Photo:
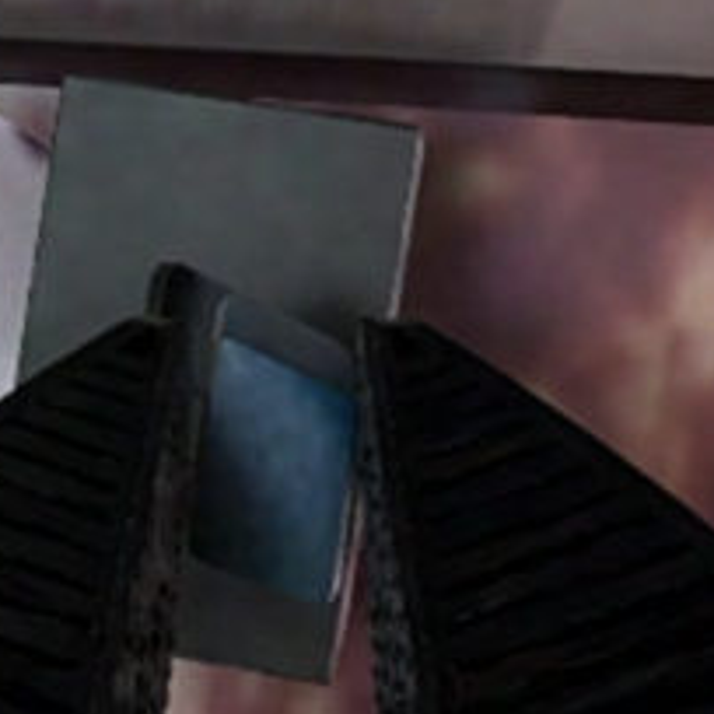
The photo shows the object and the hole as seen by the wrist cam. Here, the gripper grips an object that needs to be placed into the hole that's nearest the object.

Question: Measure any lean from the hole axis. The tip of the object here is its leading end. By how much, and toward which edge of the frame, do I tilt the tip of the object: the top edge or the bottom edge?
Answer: 13° toward the bottom edge
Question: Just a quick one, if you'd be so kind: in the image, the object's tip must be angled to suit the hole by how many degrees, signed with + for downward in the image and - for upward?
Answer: +13°
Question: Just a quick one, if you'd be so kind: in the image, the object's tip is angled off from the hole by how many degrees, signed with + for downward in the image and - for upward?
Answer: -13°
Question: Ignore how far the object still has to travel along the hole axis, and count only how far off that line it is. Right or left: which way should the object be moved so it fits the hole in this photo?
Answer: left
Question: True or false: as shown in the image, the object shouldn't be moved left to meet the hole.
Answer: False
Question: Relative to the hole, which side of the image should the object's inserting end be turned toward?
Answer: Right
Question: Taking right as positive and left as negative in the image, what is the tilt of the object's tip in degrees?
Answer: -5°
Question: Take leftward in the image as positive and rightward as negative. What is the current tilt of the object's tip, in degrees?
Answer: 5°
